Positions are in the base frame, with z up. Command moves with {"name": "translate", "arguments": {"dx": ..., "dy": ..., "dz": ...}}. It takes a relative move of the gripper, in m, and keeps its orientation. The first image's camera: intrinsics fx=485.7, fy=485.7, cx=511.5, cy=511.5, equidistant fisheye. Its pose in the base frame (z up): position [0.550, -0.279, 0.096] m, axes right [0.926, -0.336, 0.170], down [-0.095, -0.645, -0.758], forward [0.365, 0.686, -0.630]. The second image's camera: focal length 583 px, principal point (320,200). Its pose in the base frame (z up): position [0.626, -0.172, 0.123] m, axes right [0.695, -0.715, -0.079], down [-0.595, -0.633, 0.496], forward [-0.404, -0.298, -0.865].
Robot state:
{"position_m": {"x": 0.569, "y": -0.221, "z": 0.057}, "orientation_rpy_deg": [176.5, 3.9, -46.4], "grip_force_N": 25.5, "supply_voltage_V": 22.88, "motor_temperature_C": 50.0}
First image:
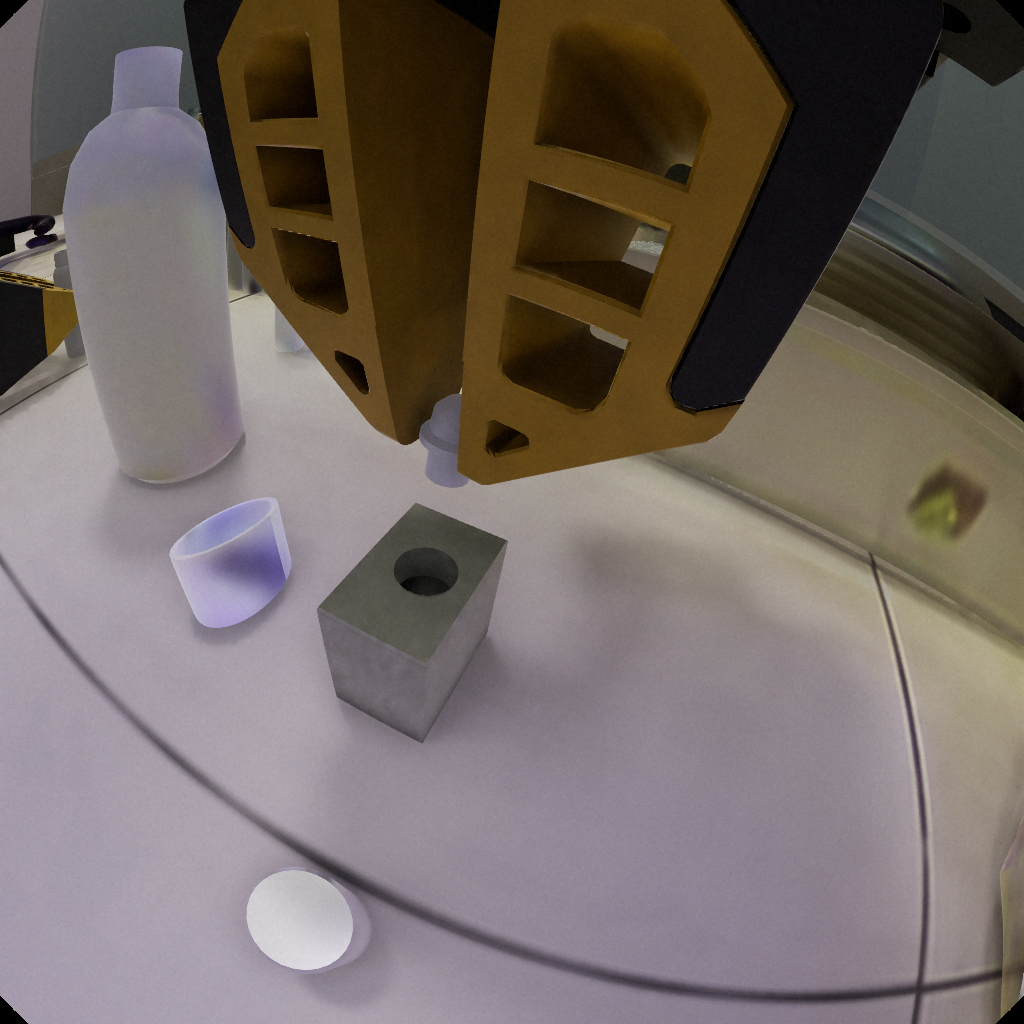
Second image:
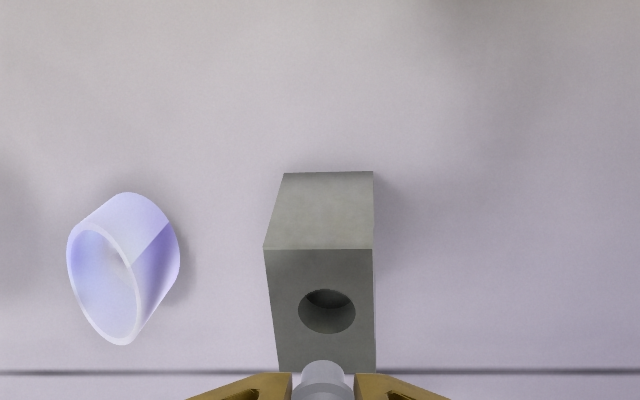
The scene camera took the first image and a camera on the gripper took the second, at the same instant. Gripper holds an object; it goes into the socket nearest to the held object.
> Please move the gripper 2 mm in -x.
{"name": "translate", "arguments": {"dx": -0.002, "dy": 0.000, "dz": 0.000}}
